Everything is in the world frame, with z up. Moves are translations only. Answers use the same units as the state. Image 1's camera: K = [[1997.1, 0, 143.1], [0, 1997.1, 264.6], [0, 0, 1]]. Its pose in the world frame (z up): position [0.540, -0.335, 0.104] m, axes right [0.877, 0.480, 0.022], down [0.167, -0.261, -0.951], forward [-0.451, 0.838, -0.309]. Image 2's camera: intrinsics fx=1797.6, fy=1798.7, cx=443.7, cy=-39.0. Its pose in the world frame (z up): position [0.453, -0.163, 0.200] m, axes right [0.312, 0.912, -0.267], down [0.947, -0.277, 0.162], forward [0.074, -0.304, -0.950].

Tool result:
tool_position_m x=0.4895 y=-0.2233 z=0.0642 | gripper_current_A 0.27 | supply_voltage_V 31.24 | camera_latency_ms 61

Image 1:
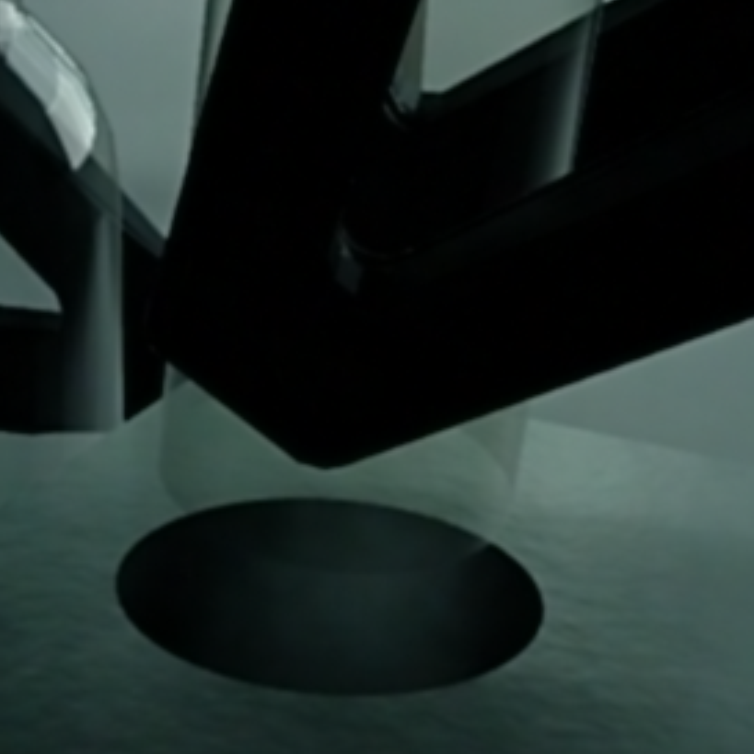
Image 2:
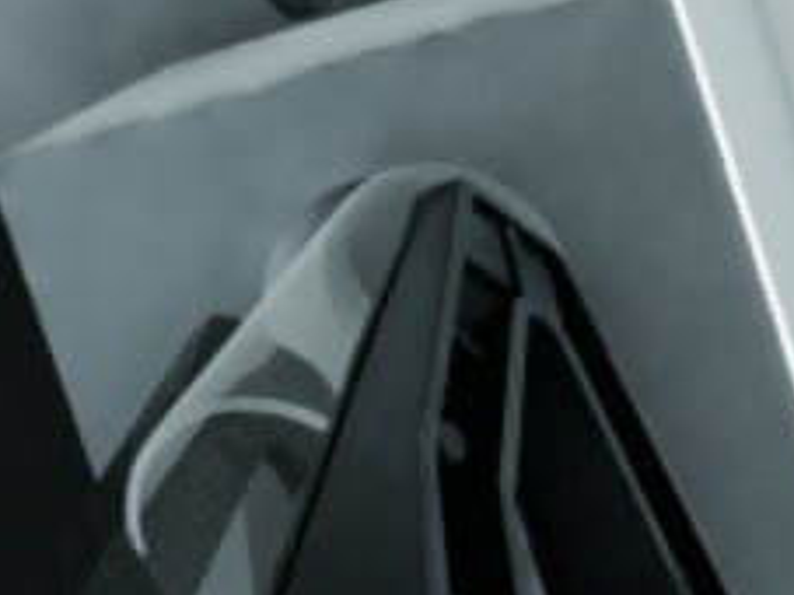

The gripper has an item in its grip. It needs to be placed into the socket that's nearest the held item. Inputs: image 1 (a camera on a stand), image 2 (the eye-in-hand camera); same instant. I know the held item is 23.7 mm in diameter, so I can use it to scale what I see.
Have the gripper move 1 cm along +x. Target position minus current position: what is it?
x=0.0100 y=0.0000 z=0.0000
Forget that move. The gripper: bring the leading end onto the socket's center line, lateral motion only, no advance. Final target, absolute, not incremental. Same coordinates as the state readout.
x=0.4925 y=-0.2306 z=0.0642
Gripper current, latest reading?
0.27 A
